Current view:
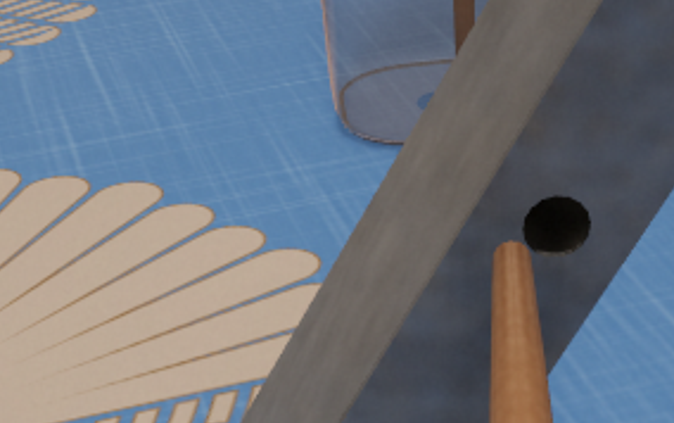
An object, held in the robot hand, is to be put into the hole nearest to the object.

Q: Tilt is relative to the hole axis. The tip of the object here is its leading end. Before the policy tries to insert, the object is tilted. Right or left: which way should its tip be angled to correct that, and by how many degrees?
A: Left, 5 degrees

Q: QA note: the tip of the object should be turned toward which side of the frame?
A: Left

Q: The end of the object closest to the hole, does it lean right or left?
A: It leans right.

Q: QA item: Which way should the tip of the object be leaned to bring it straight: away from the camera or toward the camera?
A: The tip should be leaned 7° toward the camera.

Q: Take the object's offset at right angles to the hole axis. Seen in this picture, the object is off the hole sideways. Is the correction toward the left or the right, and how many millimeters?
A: Toward the right, 5.0 mm

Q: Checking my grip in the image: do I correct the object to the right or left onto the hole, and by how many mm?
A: Right, 5.0 mm
